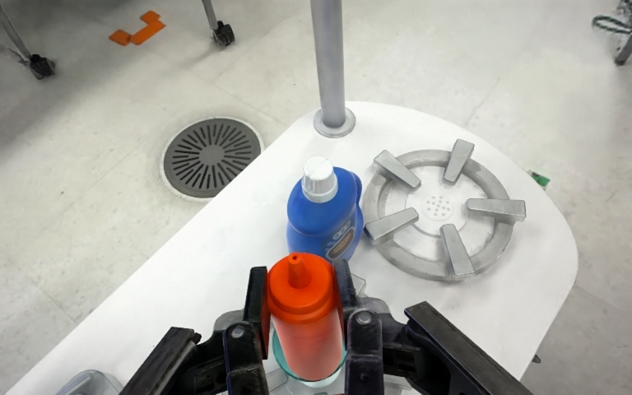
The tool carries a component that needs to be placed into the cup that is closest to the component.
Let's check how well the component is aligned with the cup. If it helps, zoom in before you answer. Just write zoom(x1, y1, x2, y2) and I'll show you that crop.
zoom(200, 185, 410, 395)
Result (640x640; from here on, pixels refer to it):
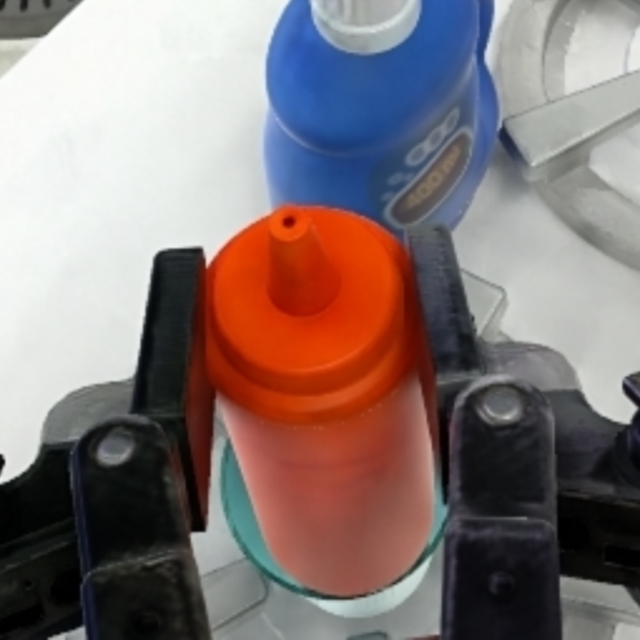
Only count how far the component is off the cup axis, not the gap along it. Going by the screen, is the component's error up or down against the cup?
The error is down on the screen.
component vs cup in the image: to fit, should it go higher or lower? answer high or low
high
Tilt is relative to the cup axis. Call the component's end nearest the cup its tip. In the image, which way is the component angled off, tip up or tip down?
Tip down
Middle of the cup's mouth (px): (338, 472)
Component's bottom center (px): (347, 506)
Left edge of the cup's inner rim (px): (225, 473)
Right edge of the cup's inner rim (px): (453, 470)
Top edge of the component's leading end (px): (348, 422)
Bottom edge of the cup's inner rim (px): (337, 594)
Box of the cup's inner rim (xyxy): [225, 361, 452, 592]
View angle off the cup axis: 14°
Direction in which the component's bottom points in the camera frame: [0.06, 0.62, 0.78]
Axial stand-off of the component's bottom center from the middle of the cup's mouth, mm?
Can't tell exactly when looking along the axis: about 0 to 24 mm. A look from the side would settle it.
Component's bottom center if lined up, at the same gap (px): (337, 468)
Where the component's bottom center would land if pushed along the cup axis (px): (348, 509)
